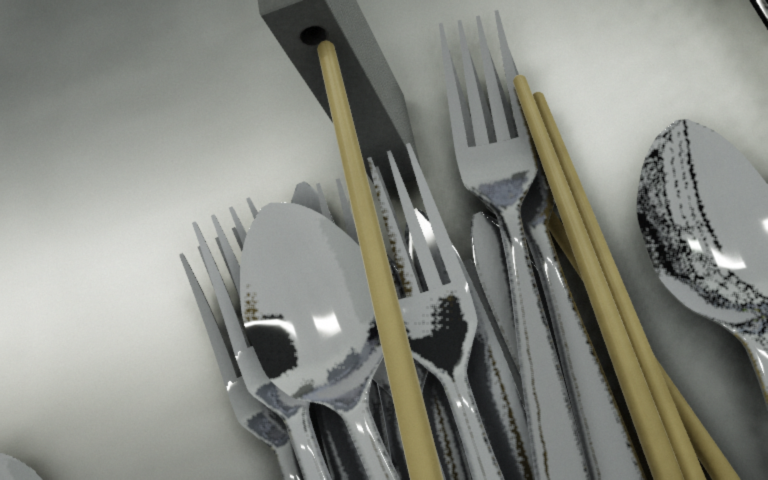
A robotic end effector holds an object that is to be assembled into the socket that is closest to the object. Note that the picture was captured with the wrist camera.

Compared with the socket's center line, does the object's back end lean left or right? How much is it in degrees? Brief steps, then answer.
Leading end at x=324, y=43
50 mm back along its center line: x=371, y=243
If it were straight, that would be at x=360, y=232
The difference has a component of 9.6 px right
At about 4.87 px/mm, that's 9.6 / 4.87 = 2.0 mm
Its back end leans asin(2.0 / 50) = 2° that way, so its leading end points left
So: right, 2°
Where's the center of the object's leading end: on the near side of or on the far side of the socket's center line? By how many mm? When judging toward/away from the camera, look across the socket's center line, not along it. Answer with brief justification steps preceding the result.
Leading end at x=324, y=43, socket at x=313, y=35
Gap along the axis ≈ 1.5 mm
Pushed straight in, it lands at x=323, y=38
Its miss has a component of 4.7 px to the far side
Scale that way ≈ 3.0 px/mm
Offset = 4.7 / 3.0 = 1.6 mm
So: far side, 1.6 mm
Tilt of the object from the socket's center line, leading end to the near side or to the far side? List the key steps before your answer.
If it were straight, the object would be seen about 49° from end-on
It's seen about 57° from end-on
Its back end leans 57 - 49 = 8° to the far side, so its leading end points to the near side
So: near side
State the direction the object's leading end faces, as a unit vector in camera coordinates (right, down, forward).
[-0.22, -0.92, 0.33]
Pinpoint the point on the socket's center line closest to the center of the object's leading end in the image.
x=314, y=40
